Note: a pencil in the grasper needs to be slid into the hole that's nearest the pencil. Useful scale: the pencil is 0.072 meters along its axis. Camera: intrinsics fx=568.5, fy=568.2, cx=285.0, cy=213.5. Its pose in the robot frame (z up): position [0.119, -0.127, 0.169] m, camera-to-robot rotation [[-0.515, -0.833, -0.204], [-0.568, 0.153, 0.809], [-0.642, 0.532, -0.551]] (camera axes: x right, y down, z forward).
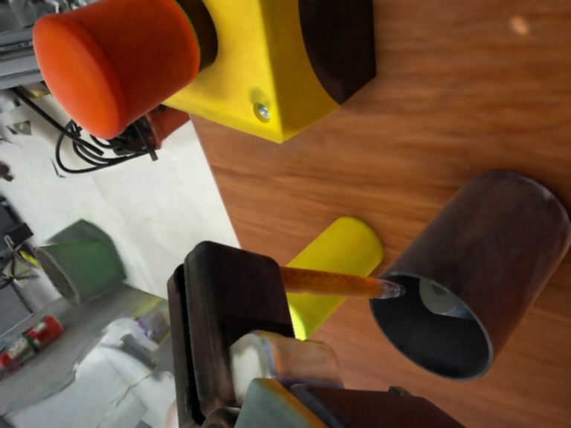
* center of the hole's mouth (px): (440, 285)
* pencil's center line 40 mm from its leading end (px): (299, 281)
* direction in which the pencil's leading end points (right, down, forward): [0.77, 0.15, 0.62]
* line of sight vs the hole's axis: 41.2°
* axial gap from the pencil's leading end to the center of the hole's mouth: 22.2 mm
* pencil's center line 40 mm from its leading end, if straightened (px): (291, 270)
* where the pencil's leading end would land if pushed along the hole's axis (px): (450, 299)
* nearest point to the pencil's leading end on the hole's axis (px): (391, 275)
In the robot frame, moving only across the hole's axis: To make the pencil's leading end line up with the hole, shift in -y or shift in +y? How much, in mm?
+y, 4.1 mm
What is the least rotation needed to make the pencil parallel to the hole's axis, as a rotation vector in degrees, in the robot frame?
[-4, 4, 4]
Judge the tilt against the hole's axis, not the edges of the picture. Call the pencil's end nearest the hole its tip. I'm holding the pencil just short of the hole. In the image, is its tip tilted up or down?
Up
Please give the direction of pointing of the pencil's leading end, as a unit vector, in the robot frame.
[-0.64, 0.09, -0.76]
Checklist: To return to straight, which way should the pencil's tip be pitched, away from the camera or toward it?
The tip should be pitched 5.8° toward the camera.
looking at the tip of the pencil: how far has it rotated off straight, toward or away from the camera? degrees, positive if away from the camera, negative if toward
+5.8°
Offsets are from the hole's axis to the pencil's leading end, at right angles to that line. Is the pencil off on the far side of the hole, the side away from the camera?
No
